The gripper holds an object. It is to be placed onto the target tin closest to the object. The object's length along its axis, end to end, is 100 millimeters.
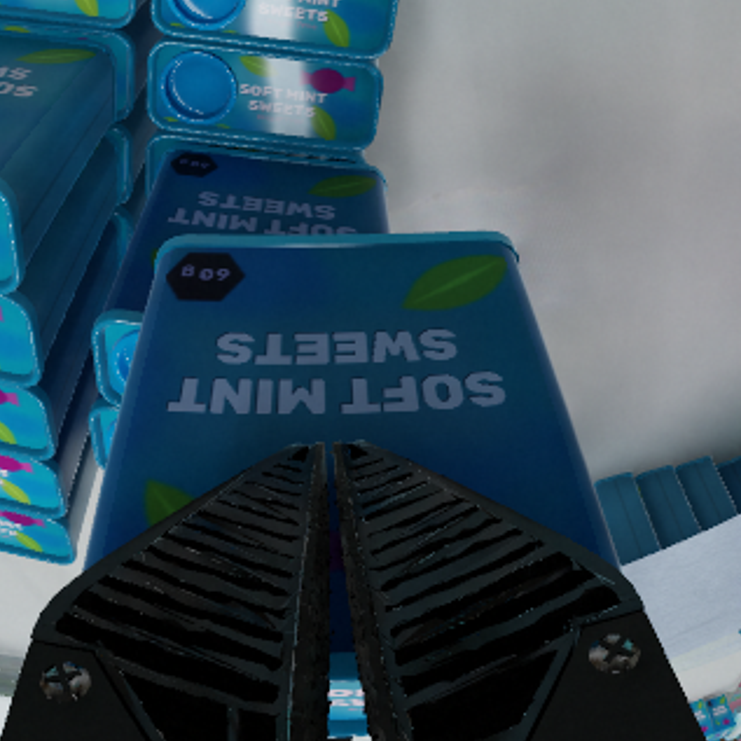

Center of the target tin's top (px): (262, 98)
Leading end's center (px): (337, 293)
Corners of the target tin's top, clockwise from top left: (148, 36), (388, 64), (373, 155), (145, 129)
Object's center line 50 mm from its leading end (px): (344, 464)
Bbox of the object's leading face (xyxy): [158, 230, 515, 345]
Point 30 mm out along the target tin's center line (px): (255, 135)
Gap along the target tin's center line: 100.4 mm
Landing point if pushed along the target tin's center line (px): (330, 118)

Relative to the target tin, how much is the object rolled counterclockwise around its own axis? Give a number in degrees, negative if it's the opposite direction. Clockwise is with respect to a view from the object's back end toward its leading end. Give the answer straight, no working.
8

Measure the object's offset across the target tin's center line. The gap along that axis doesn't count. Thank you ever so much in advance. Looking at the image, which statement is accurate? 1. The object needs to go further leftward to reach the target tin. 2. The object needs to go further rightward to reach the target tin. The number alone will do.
1

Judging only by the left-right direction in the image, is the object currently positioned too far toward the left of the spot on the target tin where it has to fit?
No

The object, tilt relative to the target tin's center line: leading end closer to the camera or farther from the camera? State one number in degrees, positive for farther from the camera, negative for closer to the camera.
-3

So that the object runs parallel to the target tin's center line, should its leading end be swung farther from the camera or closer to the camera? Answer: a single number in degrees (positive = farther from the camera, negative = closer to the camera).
3

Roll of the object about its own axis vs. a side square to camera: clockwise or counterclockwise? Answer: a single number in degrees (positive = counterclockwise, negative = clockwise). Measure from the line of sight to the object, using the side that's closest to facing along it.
-1

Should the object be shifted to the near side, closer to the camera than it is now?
Yes

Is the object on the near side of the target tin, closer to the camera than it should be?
No
